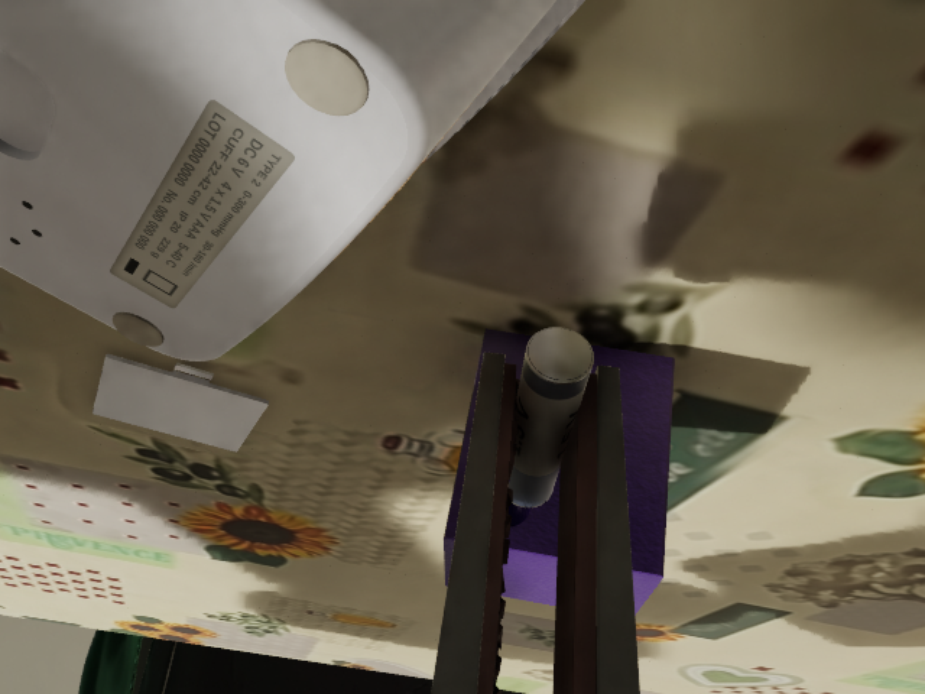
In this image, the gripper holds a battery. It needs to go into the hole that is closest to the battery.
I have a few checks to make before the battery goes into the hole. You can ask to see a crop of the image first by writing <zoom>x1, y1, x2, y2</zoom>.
<zoom>360, 340, 690, 670</zoom>
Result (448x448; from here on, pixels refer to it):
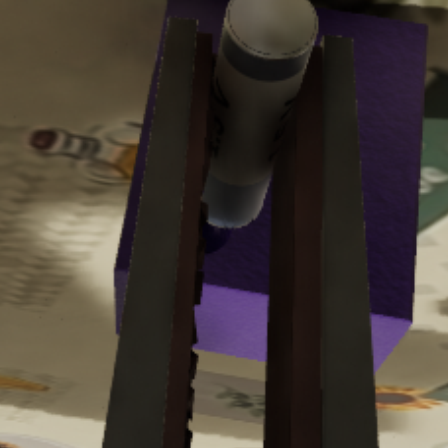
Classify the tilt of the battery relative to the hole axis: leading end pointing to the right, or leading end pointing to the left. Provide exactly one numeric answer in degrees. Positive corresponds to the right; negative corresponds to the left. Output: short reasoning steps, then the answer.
Leading end at [225, 199]
30 mm back along its center line: [254, 86]
If it were straight, that would be at [244, 103]
The difference has a component of 8.1 px to the right
At about 8.45 px/mm, that's 8.1 / 8.45 = 1.0 mm
Its back end leans asin(1.0 / 30) = 2° that way, so its leading end points to the left
Answer: -2
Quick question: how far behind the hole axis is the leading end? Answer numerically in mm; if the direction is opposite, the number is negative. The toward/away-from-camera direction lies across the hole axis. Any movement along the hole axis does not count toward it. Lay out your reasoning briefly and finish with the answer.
Leading end at [225, 199], hole at [200, 223]
Gap along the axis ≈ 30.4 mm
Pushed straight in, it lands at [212, 270]
Its miss has a component of 44.0 px toward the viewer
Scale that way ≈ 5.76 px/mm
Offset = 44.0 / 5.76 = 7.6 mm
Answer: -7.6
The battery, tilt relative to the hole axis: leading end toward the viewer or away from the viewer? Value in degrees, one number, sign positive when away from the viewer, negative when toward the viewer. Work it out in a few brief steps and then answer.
If it were straight, the battery would be seen about 23° from end-on
It's seen about 27° from end-on
Its back end leans 27 - 23 = 4° away from the viewer, so its leading end points toward the viewer
Answer: -4
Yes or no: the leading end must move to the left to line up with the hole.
Yes
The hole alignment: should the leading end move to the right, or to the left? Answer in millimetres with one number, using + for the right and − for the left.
-3.2
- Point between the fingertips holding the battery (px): [249, 77]
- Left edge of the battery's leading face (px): [189, 192]
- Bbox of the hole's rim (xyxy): [167, 192, 232, 254]
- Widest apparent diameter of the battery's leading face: 73 px
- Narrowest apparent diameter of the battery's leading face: 64 px
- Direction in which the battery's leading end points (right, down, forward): [-0.05, 0.59, 0.81]
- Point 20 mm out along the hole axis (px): [207, 175]
